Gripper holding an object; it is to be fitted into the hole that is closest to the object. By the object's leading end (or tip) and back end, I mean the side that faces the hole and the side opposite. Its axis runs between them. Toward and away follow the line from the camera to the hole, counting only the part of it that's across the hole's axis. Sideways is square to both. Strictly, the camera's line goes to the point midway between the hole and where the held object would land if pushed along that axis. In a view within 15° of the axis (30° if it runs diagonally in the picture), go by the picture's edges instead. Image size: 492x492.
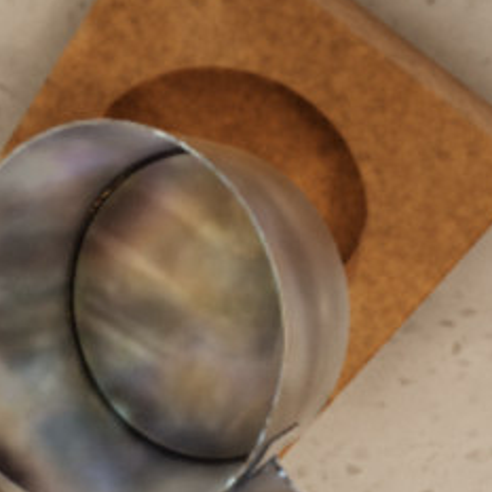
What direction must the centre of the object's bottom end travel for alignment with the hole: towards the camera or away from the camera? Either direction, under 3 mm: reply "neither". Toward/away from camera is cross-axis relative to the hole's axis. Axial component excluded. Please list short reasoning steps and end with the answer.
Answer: Leading end at (201, 307), hole at (217, 217)
Gap along the axis ≈ 39.2 mm
Pushed straight in, it lands at (237, 212)
Its miss has a component of 11.6 px towards the camera
Scale that way ≈ 4.87 px/mm
Offset = 11.6 / 4.87 = 2.4 mm
So: neither

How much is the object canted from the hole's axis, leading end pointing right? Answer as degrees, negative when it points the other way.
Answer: 25

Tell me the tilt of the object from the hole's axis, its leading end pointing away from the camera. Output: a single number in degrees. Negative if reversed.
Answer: 11
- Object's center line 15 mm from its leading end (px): (149, 318)
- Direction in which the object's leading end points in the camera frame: [0.43, -0.12, 0.89]
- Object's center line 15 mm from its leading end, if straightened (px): (183, 354)
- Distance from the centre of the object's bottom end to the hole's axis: 3.9 mm
